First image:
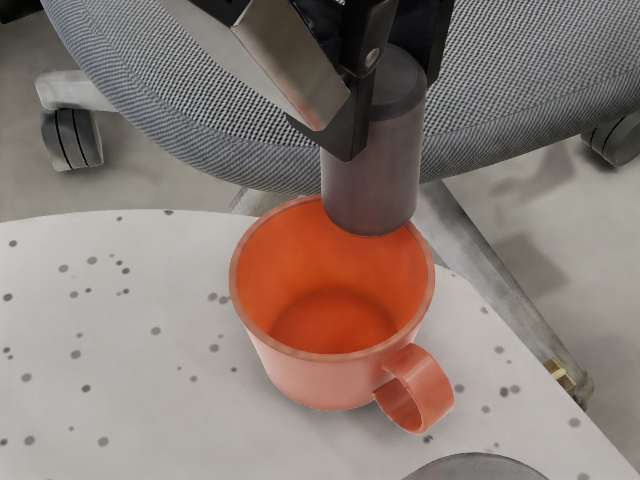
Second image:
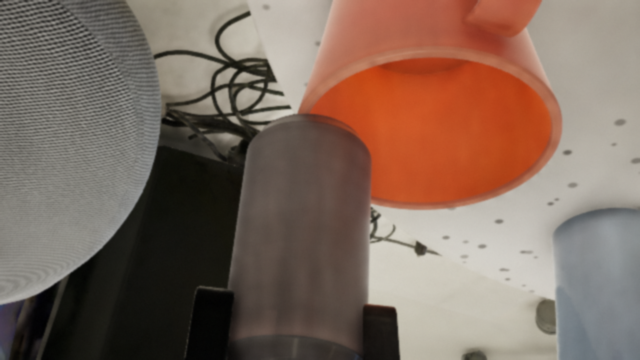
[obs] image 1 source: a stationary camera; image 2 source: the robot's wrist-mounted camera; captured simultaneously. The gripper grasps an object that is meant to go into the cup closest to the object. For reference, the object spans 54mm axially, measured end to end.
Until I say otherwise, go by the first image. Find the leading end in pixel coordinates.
(369, 206)
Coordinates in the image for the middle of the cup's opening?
(331, 271)
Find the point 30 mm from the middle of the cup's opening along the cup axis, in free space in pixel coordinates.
(329, 203)
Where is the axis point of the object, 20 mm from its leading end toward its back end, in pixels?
(370, 161)
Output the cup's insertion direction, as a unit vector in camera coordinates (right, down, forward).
[0.03, 0.61, 0.79]
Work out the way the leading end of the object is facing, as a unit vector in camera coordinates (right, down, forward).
[0.02, 0.61, 0.79]
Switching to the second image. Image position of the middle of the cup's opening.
(425, 142)
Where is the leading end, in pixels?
(310, 146)
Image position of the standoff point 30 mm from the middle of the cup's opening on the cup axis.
(429, 264)
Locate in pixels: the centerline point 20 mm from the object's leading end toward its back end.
(304, 223)
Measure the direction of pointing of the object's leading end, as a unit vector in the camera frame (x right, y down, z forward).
[0.06, -0.83, 0.55]
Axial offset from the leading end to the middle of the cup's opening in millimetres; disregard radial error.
0.1 mm
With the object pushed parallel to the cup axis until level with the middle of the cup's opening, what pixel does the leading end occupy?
(310, 145)
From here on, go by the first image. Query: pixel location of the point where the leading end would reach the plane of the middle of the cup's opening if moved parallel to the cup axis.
(369, 207)
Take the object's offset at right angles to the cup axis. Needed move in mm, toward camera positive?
23.2 mm
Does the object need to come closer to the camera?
Yes.
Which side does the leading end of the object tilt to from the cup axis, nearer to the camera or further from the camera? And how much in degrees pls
0°
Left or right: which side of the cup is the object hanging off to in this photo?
right
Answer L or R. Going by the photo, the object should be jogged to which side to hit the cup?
L
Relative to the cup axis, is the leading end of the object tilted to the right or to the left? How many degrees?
0°
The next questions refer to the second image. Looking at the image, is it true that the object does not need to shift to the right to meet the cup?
No
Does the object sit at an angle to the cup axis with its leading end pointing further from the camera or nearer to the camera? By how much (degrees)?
0°
